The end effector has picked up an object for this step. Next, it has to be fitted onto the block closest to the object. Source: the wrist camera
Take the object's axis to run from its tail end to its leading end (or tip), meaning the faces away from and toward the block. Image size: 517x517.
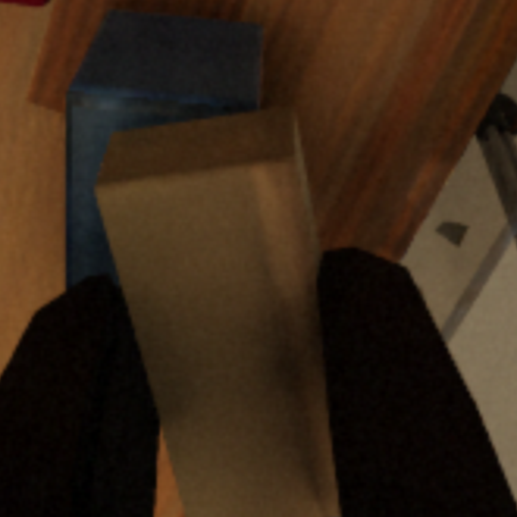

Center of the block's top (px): (152, 271)
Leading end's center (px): (241, 295)
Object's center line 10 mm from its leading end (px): (238, 345)
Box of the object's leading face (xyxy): [111, 103, 355, 456]
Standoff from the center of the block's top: 4 mm
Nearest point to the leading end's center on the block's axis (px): (148, 287)
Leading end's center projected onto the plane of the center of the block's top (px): (243, 278)
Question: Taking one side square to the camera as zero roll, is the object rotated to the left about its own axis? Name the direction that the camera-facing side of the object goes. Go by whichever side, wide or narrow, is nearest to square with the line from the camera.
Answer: Yes
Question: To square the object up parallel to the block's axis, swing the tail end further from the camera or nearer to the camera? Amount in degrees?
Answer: Further, 4 deg
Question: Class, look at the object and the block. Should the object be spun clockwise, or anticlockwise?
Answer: clockwise
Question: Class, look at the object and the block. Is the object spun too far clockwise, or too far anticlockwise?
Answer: anticlockwise
